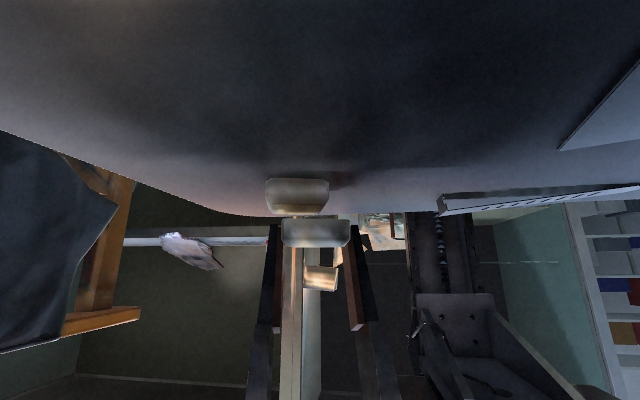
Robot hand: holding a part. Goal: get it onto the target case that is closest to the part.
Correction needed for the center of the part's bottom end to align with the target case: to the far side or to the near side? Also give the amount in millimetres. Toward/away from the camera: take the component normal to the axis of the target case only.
Can't tell exactly from this view: somewhere between 4 mm to the far side and 15 mm to the far side. I'd look again from closer, or from another side.
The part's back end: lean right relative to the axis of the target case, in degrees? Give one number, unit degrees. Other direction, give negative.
-1
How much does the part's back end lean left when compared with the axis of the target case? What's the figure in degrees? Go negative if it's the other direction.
+1
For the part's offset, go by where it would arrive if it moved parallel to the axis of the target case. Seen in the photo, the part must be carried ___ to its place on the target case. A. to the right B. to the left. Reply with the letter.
B
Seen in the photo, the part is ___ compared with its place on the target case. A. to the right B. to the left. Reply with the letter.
A
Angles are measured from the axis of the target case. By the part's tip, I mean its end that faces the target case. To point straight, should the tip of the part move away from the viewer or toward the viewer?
away
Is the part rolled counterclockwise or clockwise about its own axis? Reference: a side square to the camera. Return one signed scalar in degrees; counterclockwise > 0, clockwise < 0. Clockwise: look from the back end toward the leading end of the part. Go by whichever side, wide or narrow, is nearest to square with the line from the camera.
-5
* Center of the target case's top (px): (296, 210)
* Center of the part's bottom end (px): (314, 219)
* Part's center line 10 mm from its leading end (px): (313, 238)
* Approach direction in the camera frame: [-0.01, -0.97, 0.25]
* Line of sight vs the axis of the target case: 78 degrees
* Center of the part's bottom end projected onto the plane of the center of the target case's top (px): (314, 206)
